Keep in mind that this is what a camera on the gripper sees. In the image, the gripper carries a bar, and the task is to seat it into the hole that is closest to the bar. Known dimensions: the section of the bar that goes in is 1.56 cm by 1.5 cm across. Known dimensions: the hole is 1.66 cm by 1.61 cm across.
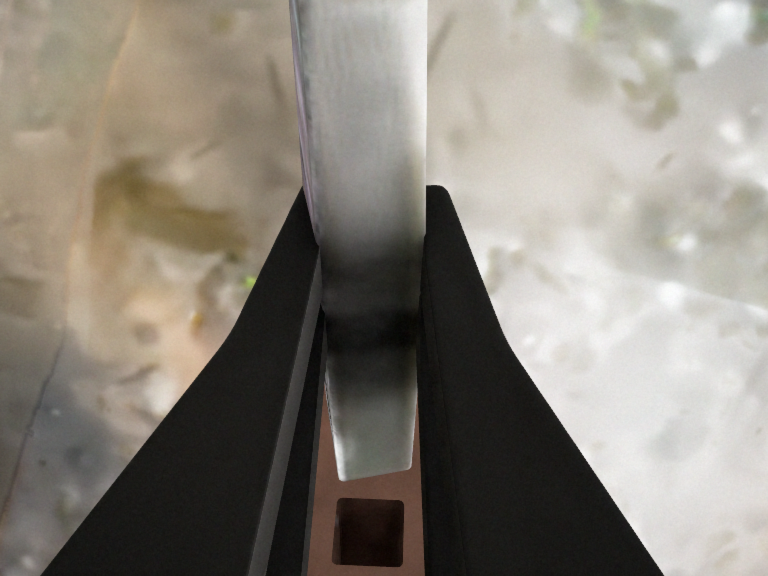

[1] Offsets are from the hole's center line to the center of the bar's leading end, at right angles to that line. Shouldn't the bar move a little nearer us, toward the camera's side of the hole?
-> Yes
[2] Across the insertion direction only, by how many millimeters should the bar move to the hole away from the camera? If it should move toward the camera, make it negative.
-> -3.0 mm
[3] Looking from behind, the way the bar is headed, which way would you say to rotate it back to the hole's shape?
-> Clockwise.
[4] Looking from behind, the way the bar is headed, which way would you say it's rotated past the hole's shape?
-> Counterclockwise.
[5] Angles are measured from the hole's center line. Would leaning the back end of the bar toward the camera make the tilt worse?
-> Yes
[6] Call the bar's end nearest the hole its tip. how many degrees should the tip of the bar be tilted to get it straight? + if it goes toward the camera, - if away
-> +9°
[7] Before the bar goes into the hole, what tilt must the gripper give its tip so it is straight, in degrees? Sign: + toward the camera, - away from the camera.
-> +9°
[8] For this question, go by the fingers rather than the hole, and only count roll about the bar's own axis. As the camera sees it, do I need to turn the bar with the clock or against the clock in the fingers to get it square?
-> with
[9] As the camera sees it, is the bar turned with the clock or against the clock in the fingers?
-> against
